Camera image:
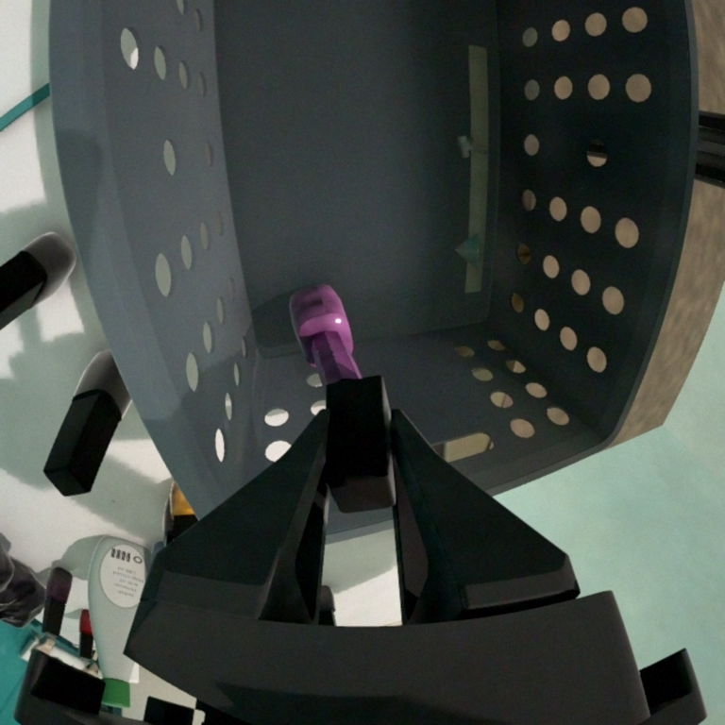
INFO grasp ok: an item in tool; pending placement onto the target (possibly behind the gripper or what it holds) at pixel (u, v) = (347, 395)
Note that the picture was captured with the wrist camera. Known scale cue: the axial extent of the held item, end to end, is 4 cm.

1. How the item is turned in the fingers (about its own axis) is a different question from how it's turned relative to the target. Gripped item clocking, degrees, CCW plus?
+12°

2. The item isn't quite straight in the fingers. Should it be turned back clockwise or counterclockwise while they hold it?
It should be turned back clockwise, 12 degrees.

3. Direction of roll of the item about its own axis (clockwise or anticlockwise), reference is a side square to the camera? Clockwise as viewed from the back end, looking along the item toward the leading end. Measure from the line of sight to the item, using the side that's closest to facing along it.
Anticlockwise

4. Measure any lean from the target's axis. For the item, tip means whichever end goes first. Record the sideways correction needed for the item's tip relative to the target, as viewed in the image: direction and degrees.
Left, 14°

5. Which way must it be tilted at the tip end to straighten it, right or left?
left
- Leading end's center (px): (359, 401)
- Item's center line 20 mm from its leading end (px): (360, 443)
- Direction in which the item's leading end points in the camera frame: [-0.02, -0.56, 0.83]
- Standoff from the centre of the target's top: 5.1 mm
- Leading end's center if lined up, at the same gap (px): (350, 403)
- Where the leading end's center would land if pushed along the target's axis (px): (355, 393)
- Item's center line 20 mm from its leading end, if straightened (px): (375, 440)
